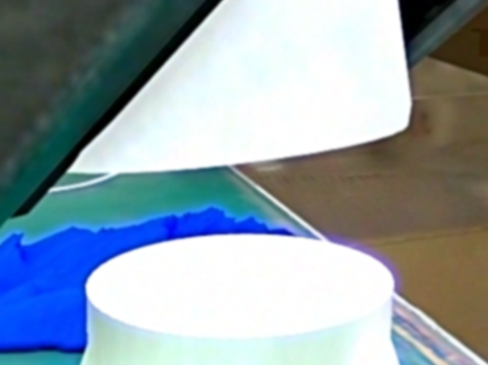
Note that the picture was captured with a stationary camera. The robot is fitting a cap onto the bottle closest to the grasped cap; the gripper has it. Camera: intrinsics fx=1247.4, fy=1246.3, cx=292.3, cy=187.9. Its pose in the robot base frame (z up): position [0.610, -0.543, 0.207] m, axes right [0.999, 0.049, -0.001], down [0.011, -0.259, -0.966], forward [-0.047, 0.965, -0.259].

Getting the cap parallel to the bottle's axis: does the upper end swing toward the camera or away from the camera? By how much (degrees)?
toward, 7 degrees

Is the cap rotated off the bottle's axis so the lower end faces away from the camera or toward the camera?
toward

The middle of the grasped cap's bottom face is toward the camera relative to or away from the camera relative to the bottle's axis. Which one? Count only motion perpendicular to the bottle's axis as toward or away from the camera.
away

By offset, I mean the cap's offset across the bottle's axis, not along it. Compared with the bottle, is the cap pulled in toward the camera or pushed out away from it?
Pushed out

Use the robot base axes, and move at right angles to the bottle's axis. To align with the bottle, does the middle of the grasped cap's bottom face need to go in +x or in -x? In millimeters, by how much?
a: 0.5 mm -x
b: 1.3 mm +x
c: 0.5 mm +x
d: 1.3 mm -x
b

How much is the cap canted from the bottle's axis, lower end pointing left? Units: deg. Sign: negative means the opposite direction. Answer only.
-6

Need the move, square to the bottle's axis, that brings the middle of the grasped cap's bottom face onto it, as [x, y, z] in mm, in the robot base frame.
[1.3, -1.1, 0.0]

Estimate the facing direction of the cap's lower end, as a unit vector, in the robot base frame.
[0.11, -0.10, -0.99]
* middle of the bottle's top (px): (240, 280)
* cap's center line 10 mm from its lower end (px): (215, 38)
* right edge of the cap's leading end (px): (409, 121)
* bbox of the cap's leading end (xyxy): [40, 115, 409, 173]
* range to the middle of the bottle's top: 12.3 cm
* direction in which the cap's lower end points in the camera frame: [0.11, 0.98, 0.15]
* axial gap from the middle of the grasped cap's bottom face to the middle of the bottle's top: 13.7 mm
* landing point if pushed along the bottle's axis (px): (228, 276)
